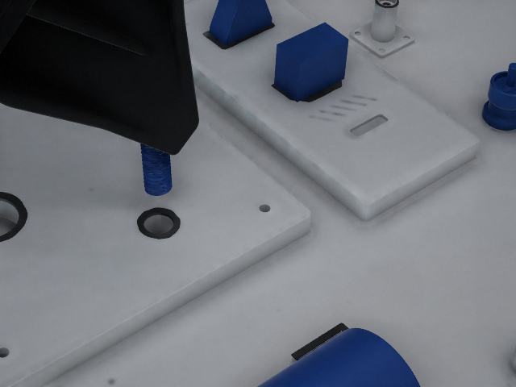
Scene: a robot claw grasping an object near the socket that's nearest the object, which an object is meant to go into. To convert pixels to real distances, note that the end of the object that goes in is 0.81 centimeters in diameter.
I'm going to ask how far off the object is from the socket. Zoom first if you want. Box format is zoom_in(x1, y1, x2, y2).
zoom_in(80, 130, 230, 280)
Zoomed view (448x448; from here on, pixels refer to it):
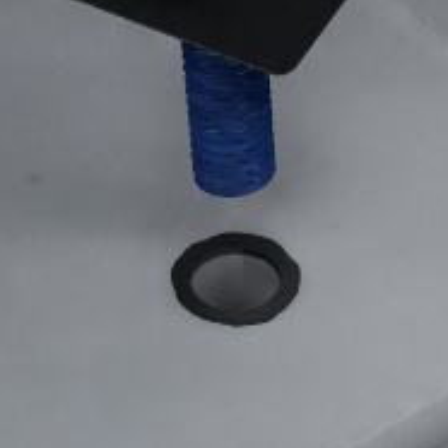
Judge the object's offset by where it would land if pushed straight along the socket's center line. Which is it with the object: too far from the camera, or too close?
Too far from the camera, 4.5 mm.
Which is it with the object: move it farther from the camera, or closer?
Move it closer to the camera, 4.5 mm.
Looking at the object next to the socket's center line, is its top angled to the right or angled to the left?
Left
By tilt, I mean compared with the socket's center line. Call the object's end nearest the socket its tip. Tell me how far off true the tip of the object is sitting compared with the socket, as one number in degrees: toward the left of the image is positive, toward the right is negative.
-3°
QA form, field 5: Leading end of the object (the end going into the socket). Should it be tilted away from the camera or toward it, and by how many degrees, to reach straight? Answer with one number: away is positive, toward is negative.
7°
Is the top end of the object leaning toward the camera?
No
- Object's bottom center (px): (234, 173)
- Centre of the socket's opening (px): (235, 278)
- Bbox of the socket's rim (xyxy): [190, 247, 280, 310]
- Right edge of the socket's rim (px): (281, 278)
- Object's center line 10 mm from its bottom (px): (228, 88)
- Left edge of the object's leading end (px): (192, 175)
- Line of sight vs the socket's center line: 45°
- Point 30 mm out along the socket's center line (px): (232, 48)
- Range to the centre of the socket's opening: 37.3 cm
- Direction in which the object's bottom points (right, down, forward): [0.01, 0.81, 0.59]
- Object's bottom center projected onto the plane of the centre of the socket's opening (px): (235, 246)
